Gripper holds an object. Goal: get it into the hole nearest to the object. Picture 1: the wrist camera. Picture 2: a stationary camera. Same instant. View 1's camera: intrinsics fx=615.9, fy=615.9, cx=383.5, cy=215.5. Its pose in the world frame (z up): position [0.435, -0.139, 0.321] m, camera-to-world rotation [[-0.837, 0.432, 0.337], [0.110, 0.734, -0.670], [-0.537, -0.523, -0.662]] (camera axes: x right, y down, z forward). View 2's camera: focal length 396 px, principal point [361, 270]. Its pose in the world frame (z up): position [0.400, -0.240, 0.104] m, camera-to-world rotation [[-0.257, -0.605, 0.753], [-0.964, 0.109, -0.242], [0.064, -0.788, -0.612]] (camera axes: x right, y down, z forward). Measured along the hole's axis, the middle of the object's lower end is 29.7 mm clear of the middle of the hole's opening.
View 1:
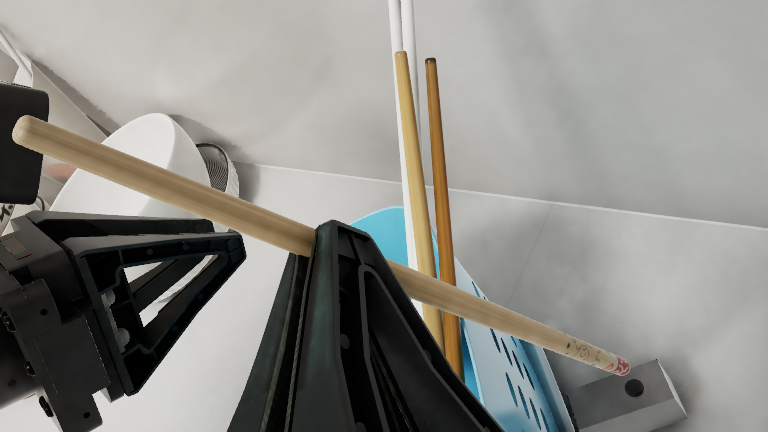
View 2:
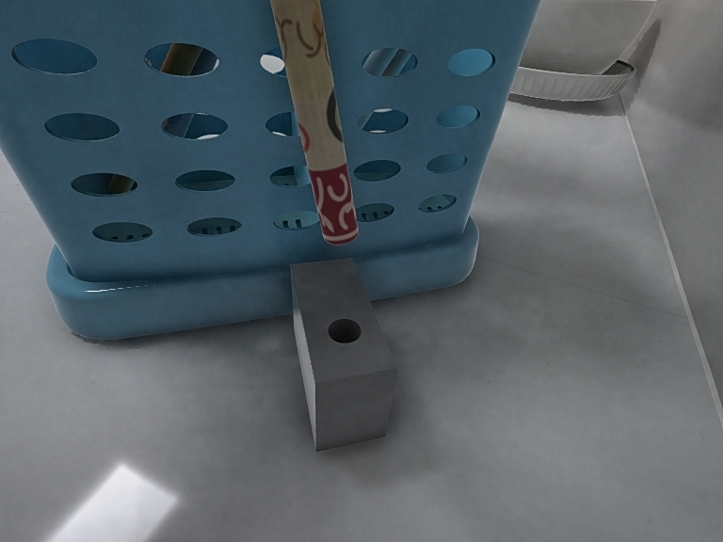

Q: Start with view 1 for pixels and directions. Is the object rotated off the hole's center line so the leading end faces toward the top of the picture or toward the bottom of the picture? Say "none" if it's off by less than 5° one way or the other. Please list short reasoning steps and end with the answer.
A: Leading end at [622, 367]
50 mm back along its center line: [574, 348]
If it were straight, that would be at [584, 319]
The difference has a component of 24.4 px toward the bottom of the picture
At about 2.5 px/mm, that's 24.4 / 2.5 = 9.8 mm
Its upper end leans asin(9.8 / 50) = 11° that way, so its leading end points toward the top of the picture
=> Up
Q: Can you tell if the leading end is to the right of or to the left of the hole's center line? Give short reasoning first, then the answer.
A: Leading end at [622, 367], hole at [634, 388]
Gap along the axis ≈ 29.7 mm
Pushed straight in, it lands at [640, 390]
Its miss has a component of 5.6 px to the right
Scale that way ≈ 2.26 px/mm
Offset = 5.6 / 2.26 = 2.5 mm
=> Right
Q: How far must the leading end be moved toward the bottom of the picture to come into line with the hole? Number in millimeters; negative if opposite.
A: -1.9
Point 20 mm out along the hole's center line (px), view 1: [622, 372]
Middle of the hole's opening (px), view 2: [344, 330]
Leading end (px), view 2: [341, 238]
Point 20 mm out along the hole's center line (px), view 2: [348, 268]
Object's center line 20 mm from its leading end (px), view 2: [322, 139]
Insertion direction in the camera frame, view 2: [-0.06, 0.79, 0.61]
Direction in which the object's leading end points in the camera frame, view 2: [0.15, 0.84, 0.53]
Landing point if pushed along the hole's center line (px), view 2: [337, 338]
